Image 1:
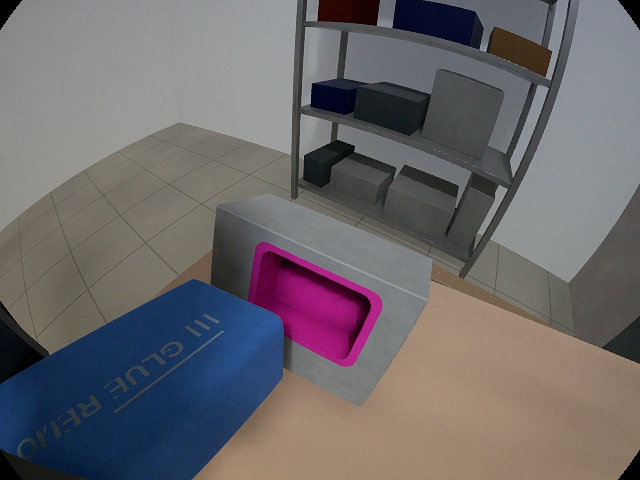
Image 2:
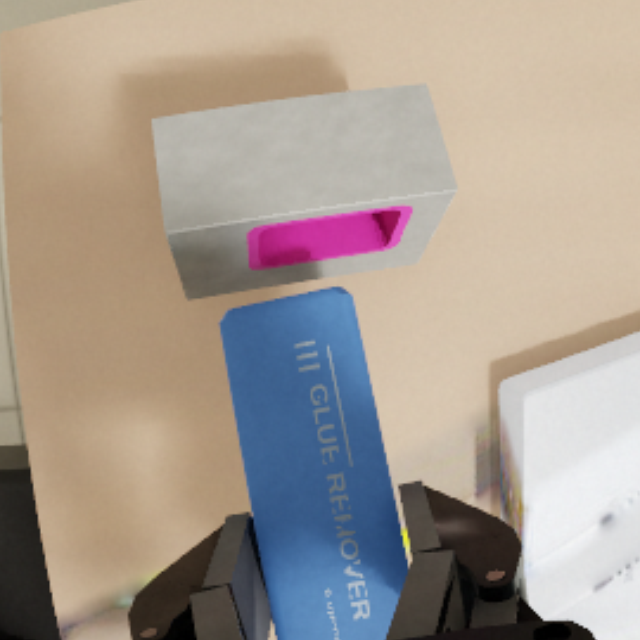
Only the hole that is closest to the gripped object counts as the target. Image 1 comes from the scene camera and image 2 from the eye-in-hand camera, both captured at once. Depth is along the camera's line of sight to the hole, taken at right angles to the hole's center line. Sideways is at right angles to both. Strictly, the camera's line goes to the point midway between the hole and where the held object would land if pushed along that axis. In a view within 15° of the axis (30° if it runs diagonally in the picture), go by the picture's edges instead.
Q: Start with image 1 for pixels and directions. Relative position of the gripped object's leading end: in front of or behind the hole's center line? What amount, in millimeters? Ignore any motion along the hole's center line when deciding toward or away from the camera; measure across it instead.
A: 11 mm behind

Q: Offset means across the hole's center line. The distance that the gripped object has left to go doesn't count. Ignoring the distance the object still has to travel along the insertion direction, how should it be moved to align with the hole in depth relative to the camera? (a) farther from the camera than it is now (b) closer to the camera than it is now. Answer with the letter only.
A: b

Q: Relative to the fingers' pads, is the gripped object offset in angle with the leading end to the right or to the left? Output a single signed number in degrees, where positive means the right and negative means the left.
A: -0.6

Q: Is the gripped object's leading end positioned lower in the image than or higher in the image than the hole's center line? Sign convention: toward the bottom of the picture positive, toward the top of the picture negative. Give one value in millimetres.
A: -9

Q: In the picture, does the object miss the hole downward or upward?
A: It misses upward in the picture.

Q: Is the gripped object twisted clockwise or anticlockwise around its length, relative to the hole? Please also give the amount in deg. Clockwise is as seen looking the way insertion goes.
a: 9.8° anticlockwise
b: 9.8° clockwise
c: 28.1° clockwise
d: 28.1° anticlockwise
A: a

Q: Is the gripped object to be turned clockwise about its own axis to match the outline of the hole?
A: yes

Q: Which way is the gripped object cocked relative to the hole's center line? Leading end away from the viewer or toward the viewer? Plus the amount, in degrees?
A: 0.7° toward

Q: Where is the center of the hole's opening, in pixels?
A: (304, 308)

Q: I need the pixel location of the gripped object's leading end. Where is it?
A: (238, 325)

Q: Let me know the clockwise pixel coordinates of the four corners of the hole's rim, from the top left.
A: (263, 247), (374, 299), (344, 362), (252, 312)

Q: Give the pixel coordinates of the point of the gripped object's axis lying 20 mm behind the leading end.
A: (191, 363)

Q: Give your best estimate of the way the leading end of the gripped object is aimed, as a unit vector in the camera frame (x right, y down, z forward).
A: [0.41, -0.27, 0.87]

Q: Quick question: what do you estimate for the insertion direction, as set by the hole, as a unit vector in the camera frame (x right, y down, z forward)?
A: [0.41, -0.26, 0.87]

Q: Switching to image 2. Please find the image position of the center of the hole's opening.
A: (327, 239)

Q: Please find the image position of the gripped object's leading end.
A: (288, 307)

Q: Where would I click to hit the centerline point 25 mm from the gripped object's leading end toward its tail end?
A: (305, 399)

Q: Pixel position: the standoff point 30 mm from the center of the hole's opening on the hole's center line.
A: (350, 346)

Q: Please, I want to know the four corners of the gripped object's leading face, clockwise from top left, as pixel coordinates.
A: (219, 310), (346, 282), (351, 306), (237, 330)

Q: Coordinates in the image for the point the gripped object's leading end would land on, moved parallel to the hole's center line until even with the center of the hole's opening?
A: (278, 254)

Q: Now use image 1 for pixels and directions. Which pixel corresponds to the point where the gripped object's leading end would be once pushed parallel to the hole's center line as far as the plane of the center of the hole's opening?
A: (267, 303)

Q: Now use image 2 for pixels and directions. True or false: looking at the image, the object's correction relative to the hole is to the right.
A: True

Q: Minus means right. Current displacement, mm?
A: 14 mm
